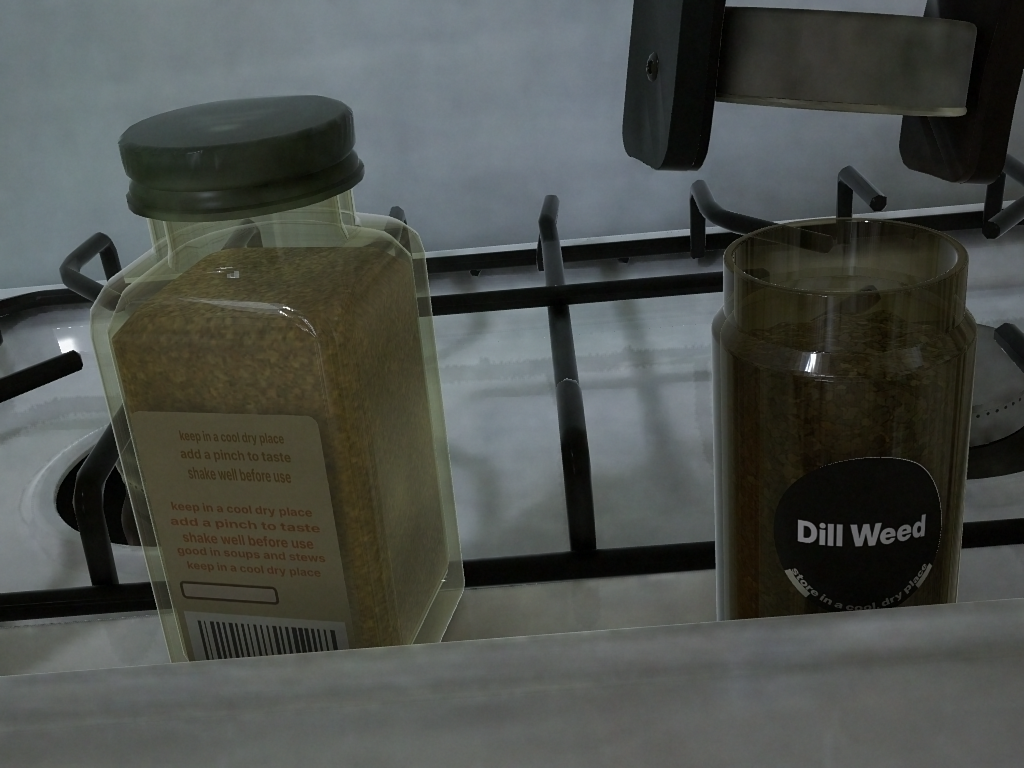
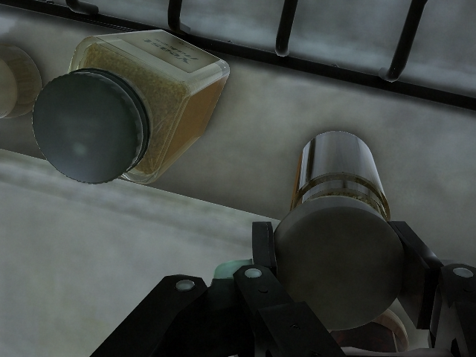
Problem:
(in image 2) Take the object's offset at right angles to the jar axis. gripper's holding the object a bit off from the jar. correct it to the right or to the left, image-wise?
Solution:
to the right
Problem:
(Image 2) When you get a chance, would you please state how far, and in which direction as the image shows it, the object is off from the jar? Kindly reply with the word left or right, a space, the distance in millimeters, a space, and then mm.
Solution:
left 4 mm
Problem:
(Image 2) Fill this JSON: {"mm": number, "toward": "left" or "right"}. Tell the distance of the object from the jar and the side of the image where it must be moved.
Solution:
{"mm": 4, "toward": "right"}
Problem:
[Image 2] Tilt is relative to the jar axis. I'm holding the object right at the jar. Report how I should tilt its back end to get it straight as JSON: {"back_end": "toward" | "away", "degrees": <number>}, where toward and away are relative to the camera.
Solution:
{"back_end": "away", "degrees": 6}
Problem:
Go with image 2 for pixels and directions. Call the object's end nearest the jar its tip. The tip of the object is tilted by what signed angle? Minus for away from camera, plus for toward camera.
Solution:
-6°
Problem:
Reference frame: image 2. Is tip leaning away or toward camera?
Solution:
away
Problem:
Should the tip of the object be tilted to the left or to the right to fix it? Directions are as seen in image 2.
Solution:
The tip should be tilted to the right.
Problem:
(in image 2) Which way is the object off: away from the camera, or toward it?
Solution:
toward
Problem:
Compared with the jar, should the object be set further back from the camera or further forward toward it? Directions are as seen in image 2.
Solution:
Further back
